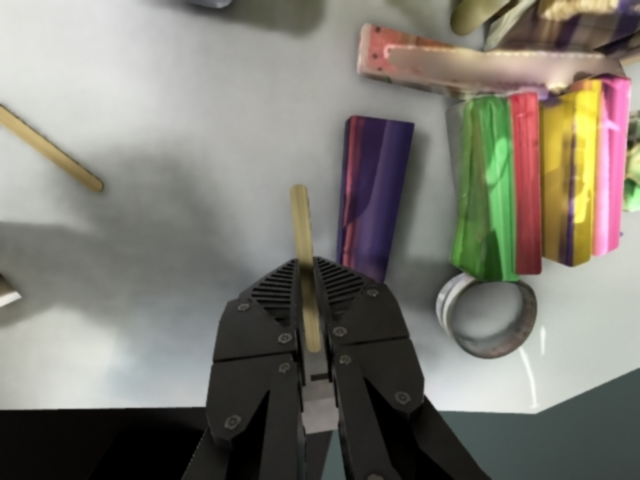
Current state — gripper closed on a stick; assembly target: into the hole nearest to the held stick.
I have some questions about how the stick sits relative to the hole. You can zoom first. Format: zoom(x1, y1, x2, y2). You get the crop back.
zoom(260, 290, 370, 400)
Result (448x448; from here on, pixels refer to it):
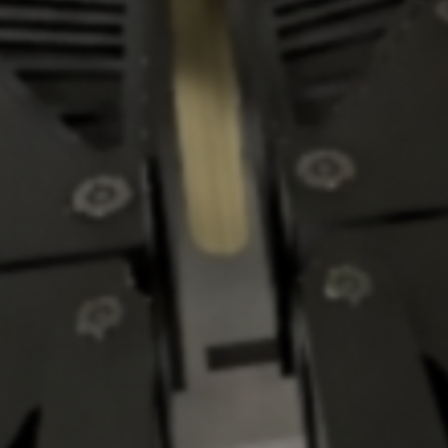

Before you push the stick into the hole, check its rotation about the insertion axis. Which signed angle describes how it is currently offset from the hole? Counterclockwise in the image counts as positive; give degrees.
-14°
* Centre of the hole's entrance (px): (243, 354)
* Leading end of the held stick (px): (221, 250)
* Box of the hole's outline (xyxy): [204, 336, 282, 372]
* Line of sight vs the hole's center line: 43 deg
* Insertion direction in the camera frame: [0.09, 0.95, 0.30]
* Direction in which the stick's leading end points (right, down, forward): [0.07, 0.95, 0.31]
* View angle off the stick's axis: 47 deg
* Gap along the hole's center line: 21.7 mm
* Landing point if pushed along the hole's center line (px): (233, 353)
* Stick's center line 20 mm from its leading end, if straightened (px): (209, 148)
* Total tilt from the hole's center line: 1 deg
